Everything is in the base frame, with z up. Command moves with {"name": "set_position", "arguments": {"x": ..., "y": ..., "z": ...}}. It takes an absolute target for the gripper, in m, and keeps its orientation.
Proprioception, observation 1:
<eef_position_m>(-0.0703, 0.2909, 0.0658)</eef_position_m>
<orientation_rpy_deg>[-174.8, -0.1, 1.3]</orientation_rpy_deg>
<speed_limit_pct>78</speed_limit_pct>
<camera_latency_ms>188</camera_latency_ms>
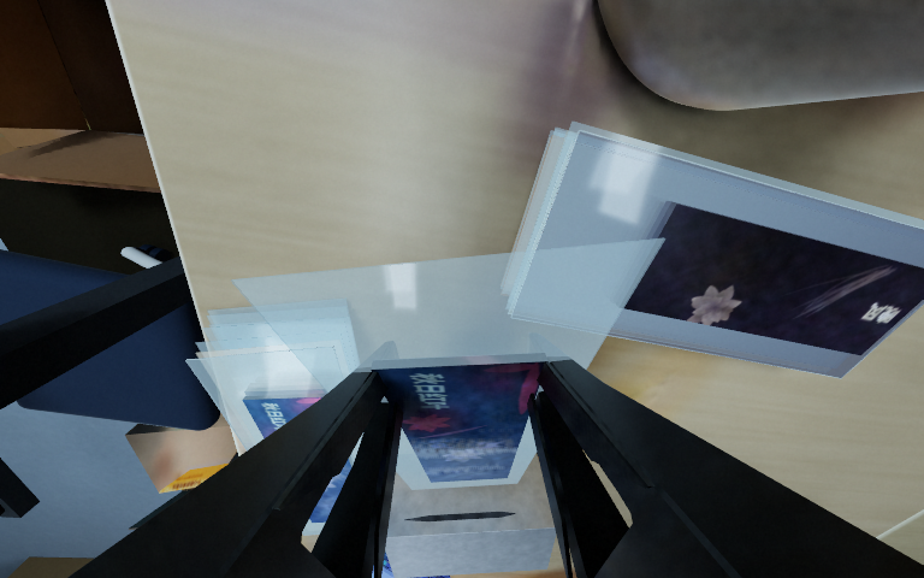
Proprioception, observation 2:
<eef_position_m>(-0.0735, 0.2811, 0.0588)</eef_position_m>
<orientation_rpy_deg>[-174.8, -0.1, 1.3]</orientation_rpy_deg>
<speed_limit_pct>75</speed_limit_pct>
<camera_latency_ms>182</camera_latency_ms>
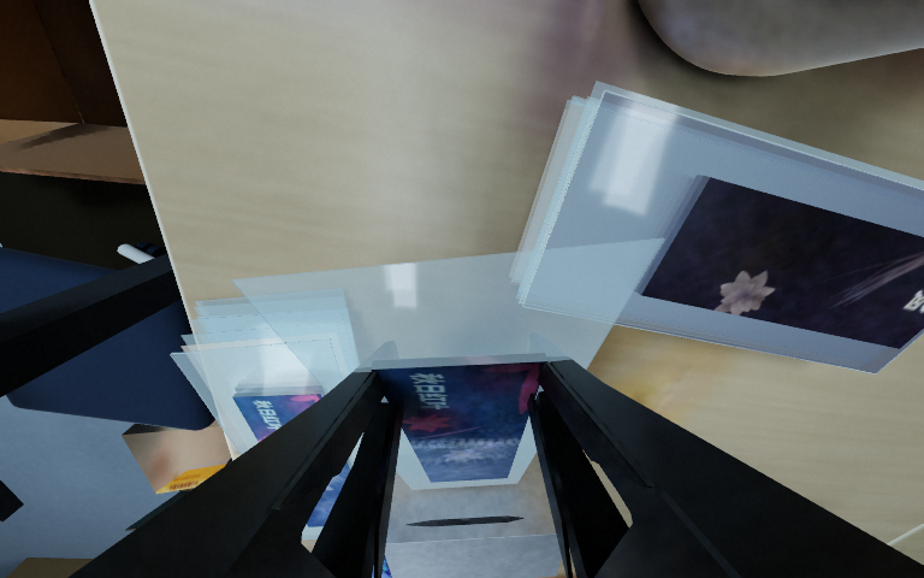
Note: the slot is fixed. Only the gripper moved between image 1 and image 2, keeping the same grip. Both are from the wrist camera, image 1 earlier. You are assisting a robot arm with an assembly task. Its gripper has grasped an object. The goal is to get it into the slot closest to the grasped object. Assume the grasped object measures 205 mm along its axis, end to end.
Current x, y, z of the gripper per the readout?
(-0.0735, 0.2811, 0.0588)
